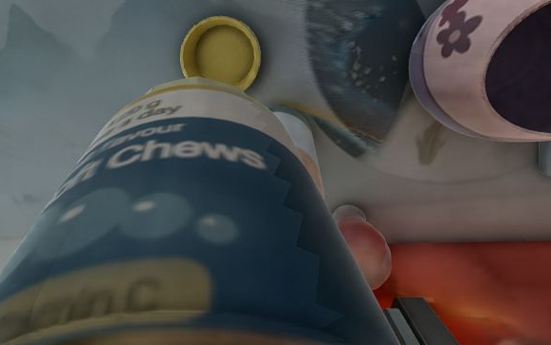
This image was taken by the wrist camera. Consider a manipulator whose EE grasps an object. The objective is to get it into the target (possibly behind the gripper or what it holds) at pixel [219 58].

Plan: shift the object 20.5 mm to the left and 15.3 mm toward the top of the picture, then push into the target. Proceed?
No. Tilt the object's tail end 13.2 degrees to the left and 6.4 degrees toward the top of the picture, pivoting on its leading end. Then make that move, and push it straight in.
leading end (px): (195, 151)
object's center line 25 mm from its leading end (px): (194, 192)
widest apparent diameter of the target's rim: 76 px
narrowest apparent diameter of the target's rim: 73 px
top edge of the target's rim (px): (219, 19)
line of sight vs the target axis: 12.5 degrees
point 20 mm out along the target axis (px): (213, 61)
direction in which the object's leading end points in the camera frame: [-0.06, -0.37, 0.93]

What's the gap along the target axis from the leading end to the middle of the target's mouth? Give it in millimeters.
Can't tell exactly when looking along the axis: roughly 136 to 164 mm. A side view would settle it.
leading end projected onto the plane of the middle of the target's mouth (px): (246, 79)
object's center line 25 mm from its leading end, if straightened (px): (173, 182)
